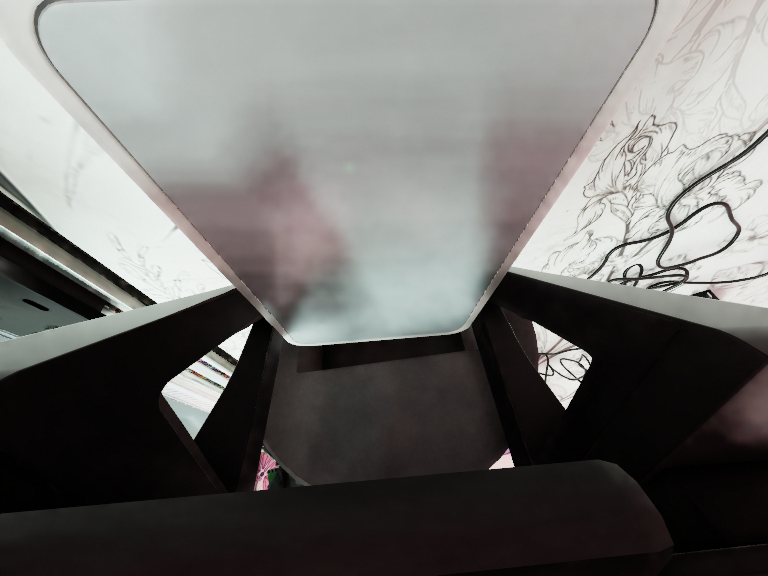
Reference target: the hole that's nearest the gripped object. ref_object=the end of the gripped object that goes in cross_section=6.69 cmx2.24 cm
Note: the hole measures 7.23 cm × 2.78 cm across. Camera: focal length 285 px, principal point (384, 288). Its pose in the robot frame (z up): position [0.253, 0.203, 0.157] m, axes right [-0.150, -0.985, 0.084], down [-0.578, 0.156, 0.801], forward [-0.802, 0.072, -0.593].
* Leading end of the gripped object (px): (377, 314)
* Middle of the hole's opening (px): (382, 329)
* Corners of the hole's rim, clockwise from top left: (302, 314), (461, 289), (479, 348), (296, 373)
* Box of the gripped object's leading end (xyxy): [300, 285, 457, 347]
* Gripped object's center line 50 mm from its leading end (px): (372, 234)
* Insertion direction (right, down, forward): [0.15, 0.58, 0.80]
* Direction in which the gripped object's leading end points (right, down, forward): [0.01, 0.48, 0.88]
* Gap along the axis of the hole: 7.7 mm
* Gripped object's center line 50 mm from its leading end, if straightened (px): (345, 218)
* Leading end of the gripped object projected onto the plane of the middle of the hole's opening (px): (380, 324)
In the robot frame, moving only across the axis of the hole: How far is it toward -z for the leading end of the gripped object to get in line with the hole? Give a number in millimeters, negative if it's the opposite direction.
-2.9
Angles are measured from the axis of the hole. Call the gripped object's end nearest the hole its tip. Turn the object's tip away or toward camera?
toward
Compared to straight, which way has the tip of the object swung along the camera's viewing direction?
Away from the camera
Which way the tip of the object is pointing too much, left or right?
It points too much to the left.
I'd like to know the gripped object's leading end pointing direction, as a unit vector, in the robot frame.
[-0.98, 0.13, -0.13]
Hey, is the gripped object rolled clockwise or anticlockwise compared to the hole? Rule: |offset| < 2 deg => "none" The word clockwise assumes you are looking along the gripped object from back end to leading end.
none
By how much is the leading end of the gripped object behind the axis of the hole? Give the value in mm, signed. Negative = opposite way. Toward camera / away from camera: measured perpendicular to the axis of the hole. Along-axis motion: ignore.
2.9
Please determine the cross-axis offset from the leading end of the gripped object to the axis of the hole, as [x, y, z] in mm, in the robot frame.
[0.0, -0.6, 2.9]
